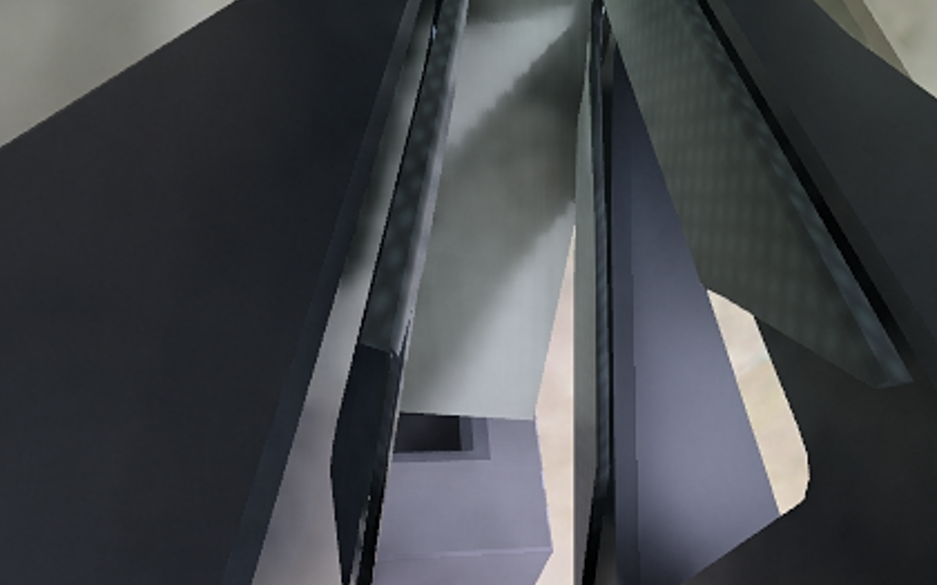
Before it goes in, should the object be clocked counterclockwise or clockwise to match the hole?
counterclockwise

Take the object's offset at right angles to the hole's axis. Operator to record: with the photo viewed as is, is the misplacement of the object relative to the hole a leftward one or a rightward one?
Rightward

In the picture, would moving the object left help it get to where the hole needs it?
Yes

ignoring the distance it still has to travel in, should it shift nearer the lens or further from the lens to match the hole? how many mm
further from the lens, 5.0 mm

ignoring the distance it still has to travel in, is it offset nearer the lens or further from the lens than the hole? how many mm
nearer the lens, 5.0 mm

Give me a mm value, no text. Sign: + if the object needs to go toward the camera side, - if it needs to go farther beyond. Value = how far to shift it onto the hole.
-5.0

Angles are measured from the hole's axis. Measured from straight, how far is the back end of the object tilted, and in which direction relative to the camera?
17.8°, away from the camera
